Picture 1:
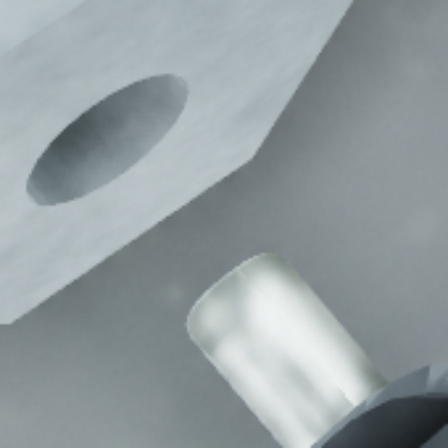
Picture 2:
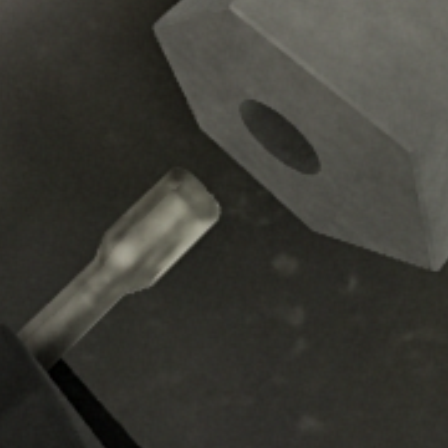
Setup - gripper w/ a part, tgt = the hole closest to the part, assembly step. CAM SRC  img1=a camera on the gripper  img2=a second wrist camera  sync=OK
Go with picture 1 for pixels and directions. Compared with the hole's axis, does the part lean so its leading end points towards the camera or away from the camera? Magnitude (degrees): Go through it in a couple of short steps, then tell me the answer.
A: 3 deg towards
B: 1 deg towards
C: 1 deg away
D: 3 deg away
Leading end at (228, 285)
10 mm back along its center line: (300, 371)
If it were straight, that would be at (296, 372)
The difference has a component of 1.5 px away from the camera
At about 2.32 px/mm, that's 1.5 / 2.32 = 0.6 mm
Its rear end leans asin(0.6 / 10) = 3° that way, so its leading end points towards the camera
Final answer: A
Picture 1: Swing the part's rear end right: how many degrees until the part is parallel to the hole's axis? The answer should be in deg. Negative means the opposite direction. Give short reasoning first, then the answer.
Leading end at (228, 285)
10 mm back along its center line: (300, 371)
If it were straight, that would be at (296, 372)
The difference has a component of 3.2 px right
At about 11.08 px/mm, that's 3.2 / 11.08 = 0.3 mm
Its rear end leans asin(0.3 / 10) = 2° that way, so its leading end points left
Final answer: -2
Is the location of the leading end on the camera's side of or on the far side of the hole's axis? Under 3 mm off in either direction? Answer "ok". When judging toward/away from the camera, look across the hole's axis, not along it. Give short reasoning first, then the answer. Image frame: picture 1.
Picture 1: leading end at (228, 285), hole at (108, 141)
Picture 2: leading end at (200, 188), hole at (277, 137)
Let g be the gap along the axis, d the offset away from picture 1's camera, and s the offset to the right in picture 1
s ≈ 0.4 mm
In picture 1 it looks 15.9 mm out along the axis: 0.94 g + 0.35 d = 15.9
In picture 2 it looks -3.4 mm across the axis (right is positive): -0.72 d + 0.7 s = -3.4
Solving: g = 15.0 mm, d = 5.1 mm
Final answer: far side
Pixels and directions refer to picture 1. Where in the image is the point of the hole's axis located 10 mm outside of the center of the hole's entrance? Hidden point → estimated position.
(179, 230)
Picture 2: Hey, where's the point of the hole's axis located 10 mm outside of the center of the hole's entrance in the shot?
(239, 177)
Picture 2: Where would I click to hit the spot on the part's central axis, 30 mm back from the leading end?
(68, 316)
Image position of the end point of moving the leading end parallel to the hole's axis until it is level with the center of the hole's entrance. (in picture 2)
(257, 129)
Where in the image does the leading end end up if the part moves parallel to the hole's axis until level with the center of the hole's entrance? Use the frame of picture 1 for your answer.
(125, 155)
